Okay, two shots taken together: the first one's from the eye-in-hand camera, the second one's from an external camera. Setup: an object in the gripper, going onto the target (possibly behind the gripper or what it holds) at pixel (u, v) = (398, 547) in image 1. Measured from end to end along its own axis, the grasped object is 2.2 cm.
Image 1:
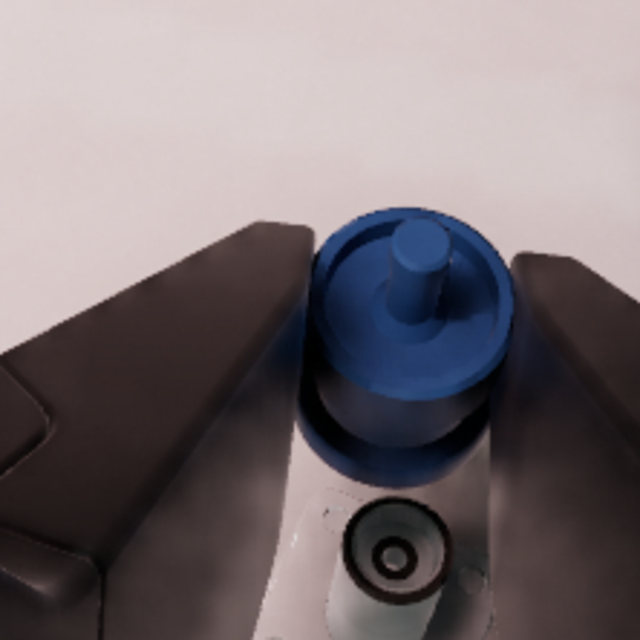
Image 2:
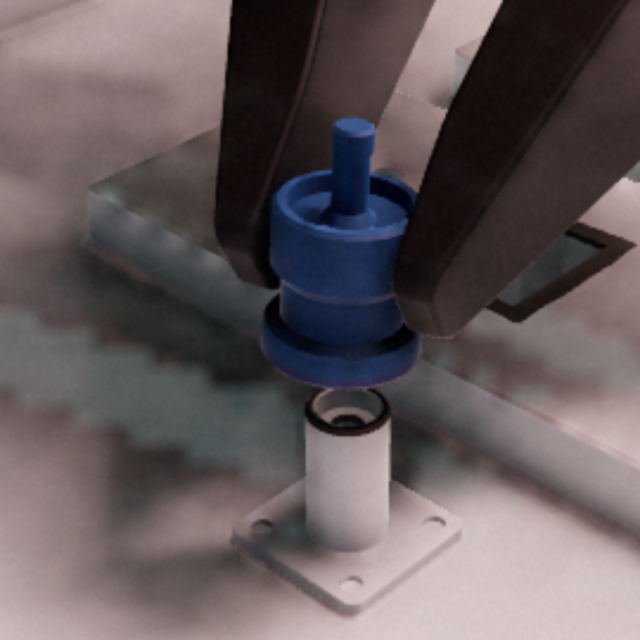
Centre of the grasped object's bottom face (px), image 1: (391, 392)
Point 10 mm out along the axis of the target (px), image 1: (416, 493)
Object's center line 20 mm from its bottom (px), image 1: (419, 257)
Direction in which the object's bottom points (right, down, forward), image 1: [-0.04, 0.51, 0.86]
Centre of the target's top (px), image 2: (347, 406)
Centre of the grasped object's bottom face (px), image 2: (340, 348)
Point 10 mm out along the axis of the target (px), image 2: (347, 320)
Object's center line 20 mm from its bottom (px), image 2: (352, 146)
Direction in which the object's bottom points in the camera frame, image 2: [-0.03, 0.87, 0.49]
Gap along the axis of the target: 1.15 cm
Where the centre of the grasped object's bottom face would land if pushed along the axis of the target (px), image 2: (340, 450)
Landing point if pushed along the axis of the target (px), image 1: (374, 460)
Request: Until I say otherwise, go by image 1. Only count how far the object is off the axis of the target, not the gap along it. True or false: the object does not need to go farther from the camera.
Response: True
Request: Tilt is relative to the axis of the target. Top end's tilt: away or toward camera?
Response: toward
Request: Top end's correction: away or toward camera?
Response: away
